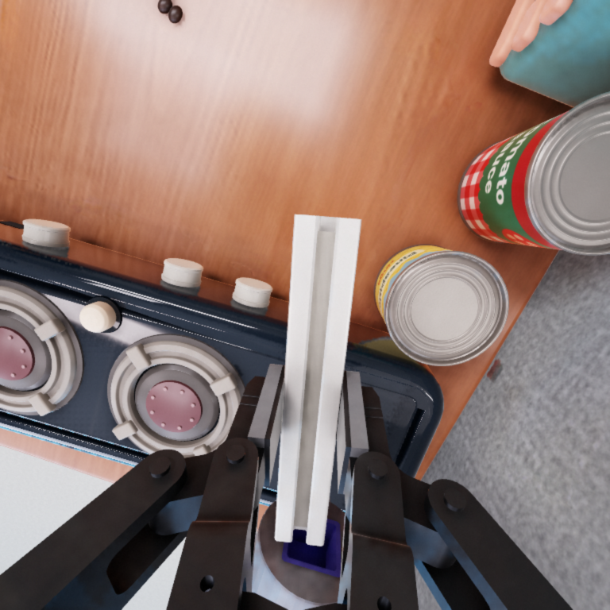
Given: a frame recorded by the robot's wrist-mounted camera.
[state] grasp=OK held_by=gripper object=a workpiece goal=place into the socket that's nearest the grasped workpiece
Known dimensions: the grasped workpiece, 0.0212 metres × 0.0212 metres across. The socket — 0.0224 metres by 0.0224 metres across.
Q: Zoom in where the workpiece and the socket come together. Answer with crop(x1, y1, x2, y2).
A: crop(160, 310, 460, 610)
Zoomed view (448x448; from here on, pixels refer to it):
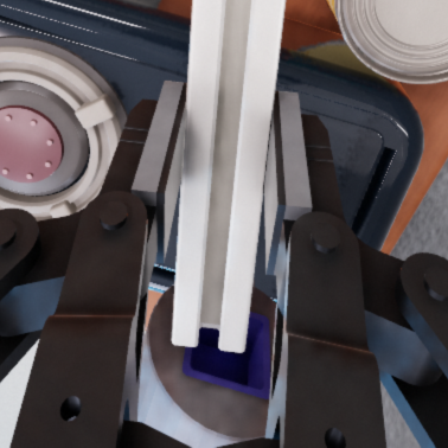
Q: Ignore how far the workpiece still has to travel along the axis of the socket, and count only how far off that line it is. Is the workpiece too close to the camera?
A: Yes.
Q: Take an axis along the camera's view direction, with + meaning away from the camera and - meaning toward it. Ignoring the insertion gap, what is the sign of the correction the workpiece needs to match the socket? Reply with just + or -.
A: +
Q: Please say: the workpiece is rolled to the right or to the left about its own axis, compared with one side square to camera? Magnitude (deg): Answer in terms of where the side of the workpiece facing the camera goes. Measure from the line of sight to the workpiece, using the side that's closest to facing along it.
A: 0°
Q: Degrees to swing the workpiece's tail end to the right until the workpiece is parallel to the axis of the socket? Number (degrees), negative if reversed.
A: 11
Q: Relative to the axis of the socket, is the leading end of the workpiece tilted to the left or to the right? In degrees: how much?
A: right, 11°
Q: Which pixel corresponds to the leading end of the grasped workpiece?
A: x=210, y=314
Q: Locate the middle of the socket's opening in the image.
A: x=228, y=343
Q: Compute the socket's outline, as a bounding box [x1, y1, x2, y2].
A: [189, 301, 263, 391]
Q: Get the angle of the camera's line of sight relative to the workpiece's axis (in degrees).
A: 41°
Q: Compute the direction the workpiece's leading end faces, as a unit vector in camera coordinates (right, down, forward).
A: [-0.07, 0.96, 0.27]
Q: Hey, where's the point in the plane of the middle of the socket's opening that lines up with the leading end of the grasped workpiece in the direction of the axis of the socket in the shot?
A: x=201, y=340
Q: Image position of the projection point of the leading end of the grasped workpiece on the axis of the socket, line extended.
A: x=238, y=318
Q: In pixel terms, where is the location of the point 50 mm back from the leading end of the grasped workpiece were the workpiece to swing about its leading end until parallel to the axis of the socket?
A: x=258, y=178
